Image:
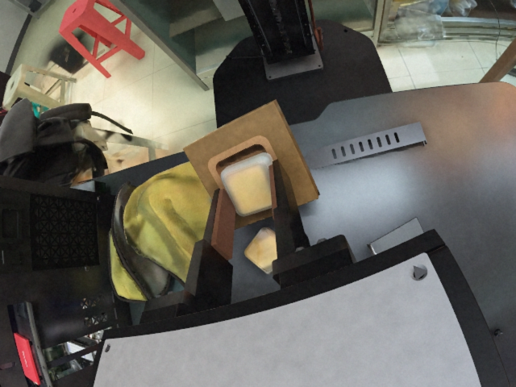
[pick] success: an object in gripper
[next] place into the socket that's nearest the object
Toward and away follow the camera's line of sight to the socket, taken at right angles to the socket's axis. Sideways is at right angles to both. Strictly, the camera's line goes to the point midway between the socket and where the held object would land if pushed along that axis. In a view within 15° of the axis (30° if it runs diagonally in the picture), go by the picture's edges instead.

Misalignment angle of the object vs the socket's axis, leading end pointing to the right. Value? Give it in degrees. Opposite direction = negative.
2.5
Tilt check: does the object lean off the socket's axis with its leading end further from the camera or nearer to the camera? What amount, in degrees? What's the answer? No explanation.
further, 3.6 degrees
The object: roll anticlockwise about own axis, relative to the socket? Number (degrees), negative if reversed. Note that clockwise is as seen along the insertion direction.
-3.7
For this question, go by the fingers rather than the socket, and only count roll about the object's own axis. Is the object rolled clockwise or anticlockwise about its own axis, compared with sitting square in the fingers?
clockwise
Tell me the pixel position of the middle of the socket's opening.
(249, 177)
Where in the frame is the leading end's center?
(255, 182)
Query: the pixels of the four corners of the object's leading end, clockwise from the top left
(222, 167), (269, 149), (288, 197), (242, 212)
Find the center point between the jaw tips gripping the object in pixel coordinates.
(251, 185)
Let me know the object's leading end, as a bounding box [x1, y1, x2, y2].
[222, 149, 288, 212]
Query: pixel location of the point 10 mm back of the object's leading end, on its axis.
(252, 187)
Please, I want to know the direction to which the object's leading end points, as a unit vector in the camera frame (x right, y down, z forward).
[0.16, -0.35, 0.92]
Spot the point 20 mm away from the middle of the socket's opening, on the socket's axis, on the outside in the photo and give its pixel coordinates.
(243, 189)
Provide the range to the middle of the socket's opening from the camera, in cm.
18.0 cm
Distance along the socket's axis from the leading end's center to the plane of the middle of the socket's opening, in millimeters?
5.4 mm
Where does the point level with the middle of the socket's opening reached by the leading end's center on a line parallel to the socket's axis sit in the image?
(256, 179)
